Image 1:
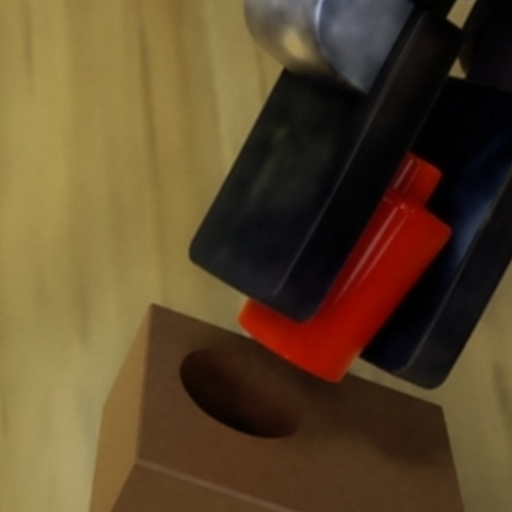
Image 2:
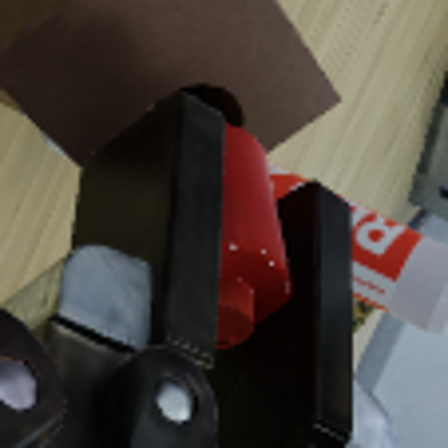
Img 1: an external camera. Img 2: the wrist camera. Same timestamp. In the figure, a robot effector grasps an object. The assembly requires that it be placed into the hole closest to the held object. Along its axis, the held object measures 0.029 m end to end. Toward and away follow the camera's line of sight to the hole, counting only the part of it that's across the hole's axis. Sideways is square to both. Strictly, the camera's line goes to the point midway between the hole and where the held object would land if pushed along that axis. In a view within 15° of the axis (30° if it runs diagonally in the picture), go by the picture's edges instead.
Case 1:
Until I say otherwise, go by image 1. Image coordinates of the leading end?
(287,350)

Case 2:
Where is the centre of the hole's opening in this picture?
(241,392)

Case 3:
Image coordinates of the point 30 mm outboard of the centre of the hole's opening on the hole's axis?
(343,203)

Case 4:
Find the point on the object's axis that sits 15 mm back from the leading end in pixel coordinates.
(351,249)

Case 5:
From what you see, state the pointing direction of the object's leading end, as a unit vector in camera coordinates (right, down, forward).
[-0.49, 0.82, 0.28]

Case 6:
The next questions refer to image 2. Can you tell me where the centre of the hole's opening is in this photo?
(187,135)

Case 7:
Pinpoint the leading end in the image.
(210,163)

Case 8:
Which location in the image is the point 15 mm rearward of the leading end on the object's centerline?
(214,245)

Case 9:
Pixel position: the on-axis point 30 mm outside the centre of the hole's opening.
(275,283)

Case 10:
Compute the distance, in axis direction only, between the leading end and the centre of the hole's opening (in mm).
9.1

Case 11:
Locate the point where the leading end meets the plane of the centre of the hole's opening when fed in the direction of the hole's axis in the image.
(185,122)

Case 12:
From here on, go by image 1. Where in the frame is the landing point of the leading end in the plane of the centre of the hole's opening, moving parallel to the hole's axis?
(257,403)

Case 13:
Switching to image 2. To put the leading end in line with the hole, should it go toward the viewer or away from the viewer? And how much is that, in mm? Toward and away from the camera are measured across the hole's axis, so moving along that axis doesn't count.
2.5 mm away

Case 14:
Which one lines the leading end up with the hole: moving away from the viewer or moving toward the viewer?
Away

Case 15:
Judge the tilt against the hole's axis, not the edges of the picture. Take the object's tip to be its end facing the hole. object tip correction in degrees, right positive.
-19

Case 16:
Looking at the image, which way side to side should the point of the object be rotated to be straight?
Left

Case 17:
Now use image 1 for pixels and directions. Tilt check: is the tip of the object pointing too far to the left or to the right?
left
